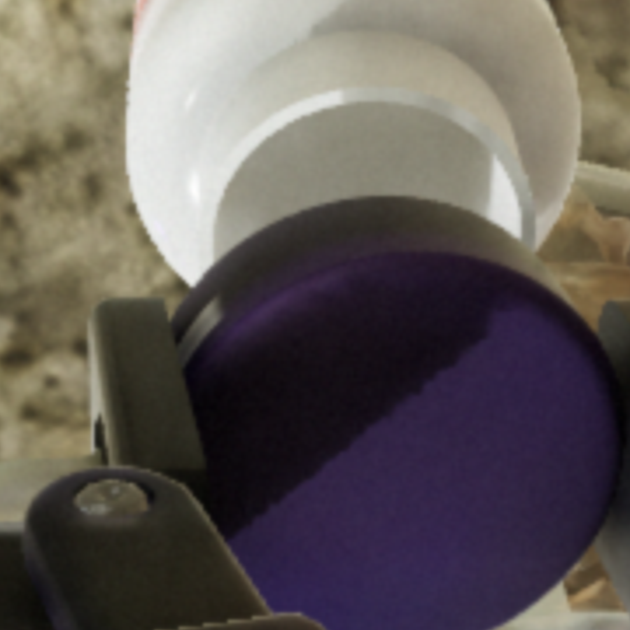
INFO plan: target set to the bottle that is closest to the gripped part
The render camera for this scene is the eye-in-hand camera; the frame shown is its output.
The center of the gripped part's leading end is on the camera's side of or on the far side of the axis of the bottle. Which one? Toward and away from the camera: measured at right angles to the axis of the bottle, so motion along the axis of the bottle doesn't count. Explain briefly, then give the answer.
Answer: Leading end at (362, 395), bottle at (365, 242)
Gap along the axis ≈ 24.3 mm
Pushed straight on, it lands at (347, 269)
Its miss has a component of 23.8 px away from the camera
Scale that way ≈ 8.63 px/mm
Offset = 23.8 / 8.63 = 2.8 mm
So: far side
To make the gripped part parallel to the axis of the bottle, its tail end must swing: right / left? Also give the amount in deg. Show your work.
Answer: Leading end at (362, 395)
10 mm back along its center line: (386, 449)
If it were straight, that would be at (369, 456)
The difference has a component of 17.2 px right
At about 11.66 px/mm, that's 17.2 / 11.66 = 1.5 mm
Its tail end leans asin(1.5 / 10) = 9° that way, so its leading end points left
So: left, 9 deg
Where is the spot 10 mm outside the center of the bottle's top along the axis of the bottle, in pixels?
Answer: (371, 290)
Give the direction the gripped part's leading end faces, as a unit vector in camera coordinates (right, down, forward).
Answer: [-0.05, -0.46, 0.89]
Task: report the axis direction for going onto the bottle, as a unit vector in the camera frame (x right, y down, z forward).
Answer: [0.08, -0.52, 0.85]
